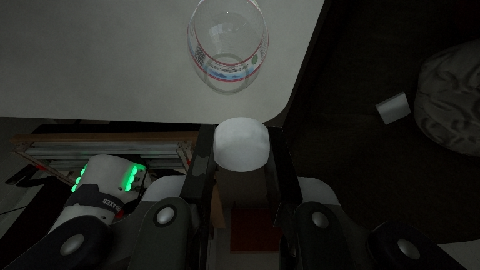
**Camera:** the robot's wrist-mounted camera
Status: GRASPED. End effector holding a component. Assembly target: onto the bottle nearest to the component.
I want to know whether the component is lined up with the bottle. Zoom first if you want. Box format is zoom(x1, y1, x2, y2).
zoom(160, 30, 310, 180)
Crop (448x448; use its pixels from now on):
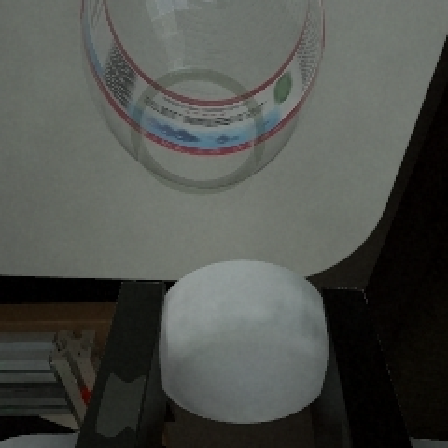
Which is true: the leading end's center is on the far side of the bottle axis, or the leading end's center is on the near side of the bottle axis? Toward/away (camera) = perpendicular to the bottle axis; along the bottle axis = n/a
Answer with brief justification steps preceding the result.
Leading end at (243, 322), bottle at (196, 167)
Gap along the axis ≈ 29.9 mm
Pushed straight on, it lands at (239, 213)
Its miss has a component of 44.9 px to the far side
Scale that way ≈ 4.19 px/mm
Offset = 44.9 / 4.19 = 10.7 mm
Answer: Far side
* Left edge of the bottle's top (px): (137, 165)
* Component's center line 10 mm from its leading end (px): (242, 369)
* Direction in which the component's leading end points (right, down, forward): [0.01, -0.72, 0.69]
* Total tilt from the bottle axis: 4°
